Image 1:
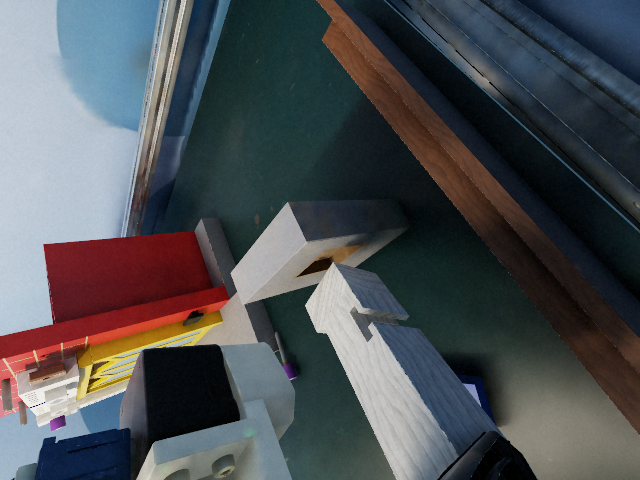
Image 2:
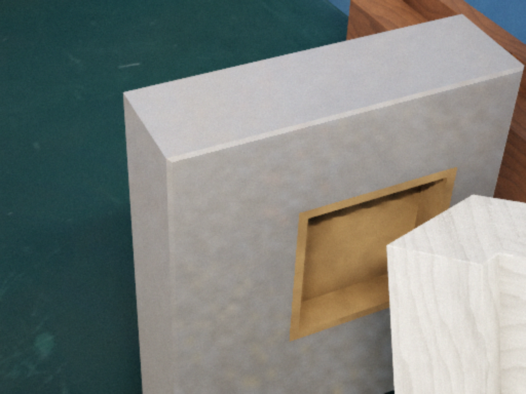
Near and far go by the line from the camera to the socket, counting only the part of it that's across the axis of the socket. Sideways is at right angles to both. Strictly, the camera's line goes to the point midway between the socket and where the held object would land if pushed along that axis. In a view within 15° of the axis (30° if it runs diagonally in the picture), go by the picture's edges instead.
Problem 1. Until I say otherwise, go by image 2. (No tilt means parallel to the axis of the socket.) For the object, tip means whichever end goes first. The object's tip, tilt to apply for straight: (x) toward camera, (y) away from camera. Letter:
x
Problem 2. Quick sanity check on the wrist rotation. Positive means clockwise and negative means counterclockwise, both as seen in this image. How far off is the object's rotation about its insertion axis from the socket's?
8°
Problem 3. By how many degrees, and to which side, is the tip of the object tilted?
32° to the left
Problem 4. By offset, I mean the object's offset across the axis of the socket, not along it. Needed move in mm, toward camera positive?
-4 mm
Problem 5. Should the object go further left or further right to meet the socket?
left
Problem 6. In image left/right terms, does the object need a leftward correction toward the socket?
Yes
